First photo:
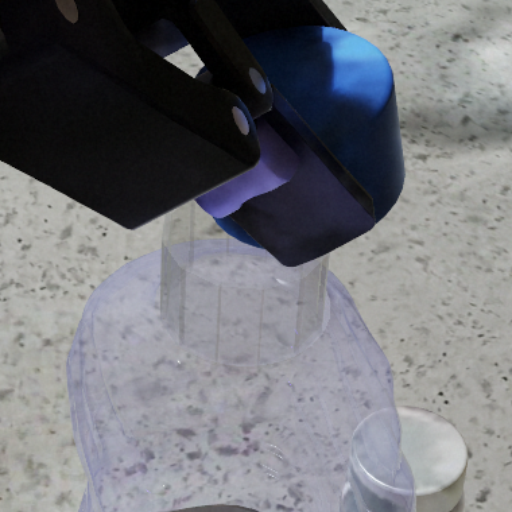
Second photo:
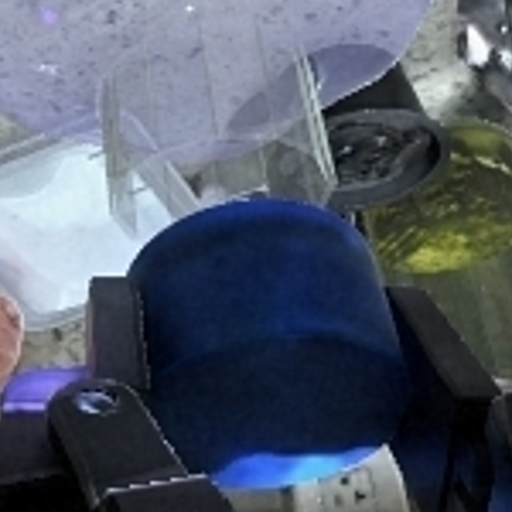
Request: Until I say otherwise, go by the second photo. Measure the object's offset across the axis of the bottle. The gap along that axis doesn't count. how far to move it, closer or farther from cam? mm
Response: closer, 12.7 mm
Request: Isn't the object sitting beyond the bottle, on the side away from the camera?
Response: Yes
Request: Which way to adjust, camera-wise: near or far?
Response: Near.
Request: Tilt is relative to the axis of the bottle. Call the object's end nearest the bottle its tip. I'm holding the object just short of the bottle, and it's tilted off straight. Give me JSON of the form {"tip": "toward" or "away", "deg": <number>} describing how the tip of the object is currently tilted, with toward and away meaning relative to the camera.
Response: {"tip": "away", "deg": 12}
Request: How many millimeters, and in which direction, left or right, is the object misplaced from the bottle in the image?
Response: 2.0 mm, right
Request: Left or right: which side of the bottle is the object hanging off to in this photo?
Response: right
